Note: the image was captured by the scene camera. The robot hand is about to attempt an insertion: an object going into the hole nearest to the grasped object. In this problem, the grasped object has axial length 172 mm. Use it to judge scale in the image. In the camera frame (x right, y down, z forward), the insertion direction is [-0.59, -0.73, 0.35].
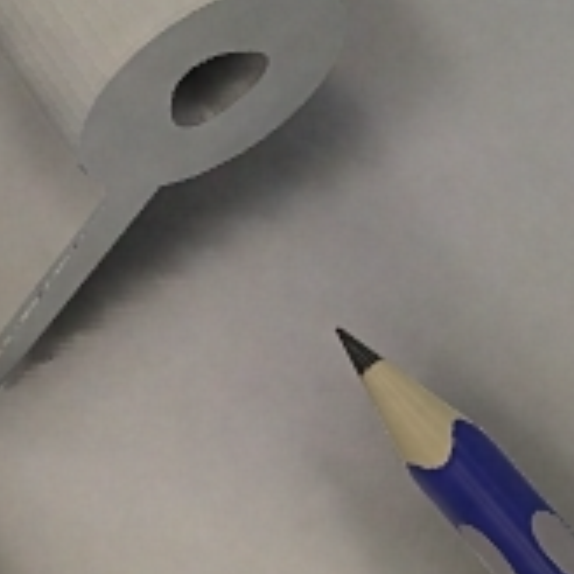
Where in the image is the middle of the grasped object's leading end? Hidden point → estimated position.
[337, 328]
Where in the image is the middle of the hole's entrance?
[216, 86]
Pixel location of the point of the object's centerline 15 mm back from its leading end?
[449, 458]
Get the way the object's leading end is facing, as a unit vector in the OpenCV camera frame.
[-0.67, -0.71, 0.24]
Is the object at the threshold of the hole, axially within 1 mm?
no
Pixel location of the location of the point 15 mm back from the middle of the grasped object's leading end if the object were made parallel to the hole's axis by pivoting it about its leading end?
[433, 464]
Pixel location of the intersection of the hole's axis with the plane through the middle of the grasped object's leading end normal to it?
[349, 274]
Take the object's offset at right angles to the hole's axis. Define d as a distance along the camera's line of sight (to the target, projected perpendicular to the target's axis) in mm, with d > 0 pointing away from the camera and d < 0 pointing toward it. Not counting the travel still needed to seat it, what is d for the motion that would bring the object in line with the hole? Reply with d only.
-8
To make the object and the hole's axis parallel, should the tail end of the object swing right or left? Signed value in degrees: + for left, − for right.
5
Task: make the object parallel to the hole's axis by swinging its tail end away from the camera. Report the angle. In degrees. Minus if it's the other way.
-6
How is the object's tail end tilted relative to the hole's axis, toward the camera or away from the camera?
away
